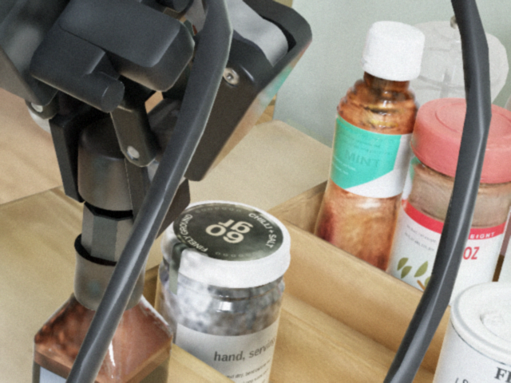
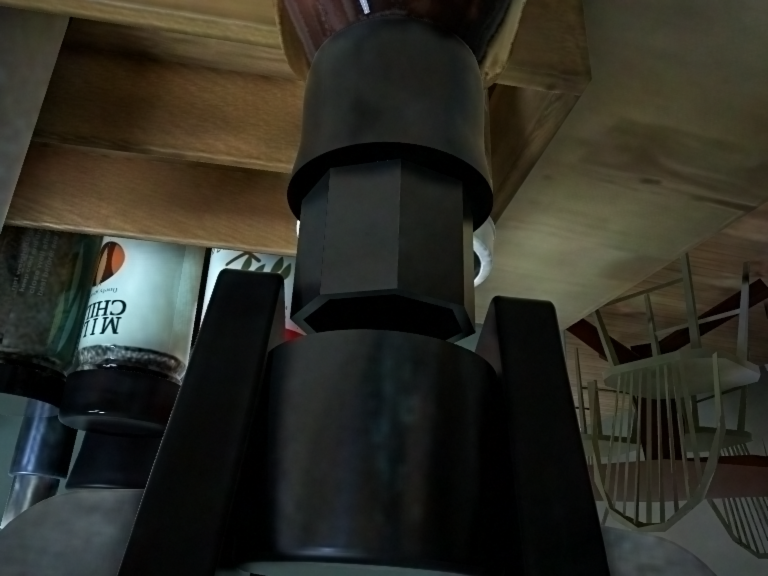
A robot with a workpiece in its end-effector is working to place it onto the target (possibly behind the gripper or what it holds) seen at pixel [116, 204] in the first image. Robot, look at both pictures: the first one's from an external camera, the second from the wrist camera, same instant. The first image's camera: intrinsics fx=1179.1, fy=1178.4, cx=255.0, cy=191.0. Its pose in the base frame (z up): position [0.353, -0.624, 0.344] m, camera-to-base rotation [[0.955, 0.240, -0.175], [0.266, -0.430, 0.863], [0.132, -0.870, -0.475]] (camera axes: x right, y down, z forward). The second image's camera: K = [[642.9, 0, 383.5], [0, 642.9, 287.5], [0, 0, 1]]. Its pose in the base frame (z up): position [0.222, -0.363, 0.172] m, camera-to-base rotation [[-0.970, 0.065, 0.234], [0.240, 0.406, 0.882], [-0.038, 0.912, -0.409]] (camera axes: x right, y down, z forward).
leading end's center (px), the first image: (117, 188)
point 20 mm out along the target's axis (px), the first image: (120, 152)
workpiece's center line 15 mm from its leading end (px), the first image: (119, 150)
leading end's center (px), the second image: (379, 378)
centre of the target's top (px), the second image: (383, 325)
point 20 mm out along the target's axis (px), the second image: (376, 507)
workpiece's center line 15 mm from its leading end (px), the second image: (369, 520)
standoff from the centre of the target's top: 6 mm
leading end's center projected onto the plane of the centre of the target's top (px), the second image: (381, 324)
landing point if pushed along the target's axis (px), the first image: (115, 205)
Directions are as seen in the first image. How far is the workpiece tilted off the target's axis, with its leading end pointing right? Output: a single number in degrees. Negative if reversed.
+1.3
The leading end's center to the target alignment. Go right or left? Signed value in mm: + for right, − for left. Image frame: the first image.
0
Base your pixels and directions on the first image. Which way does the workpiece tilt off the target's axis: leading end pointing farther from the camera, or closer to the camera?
farther
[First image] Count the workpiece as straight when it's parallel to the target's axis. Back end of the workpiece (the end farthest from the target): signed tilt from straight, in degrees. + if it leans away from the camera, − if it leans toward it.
-4.1°
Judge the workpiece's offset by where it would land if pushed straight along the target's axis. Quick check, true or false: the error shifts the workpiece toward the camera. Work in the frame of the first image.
True
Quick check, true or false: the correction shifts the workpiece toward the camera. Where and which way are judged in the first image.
False
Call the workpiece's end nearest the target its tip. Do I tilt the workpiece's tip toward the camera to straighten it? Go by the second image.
Yes.
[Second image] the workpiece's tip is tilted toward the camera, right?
no
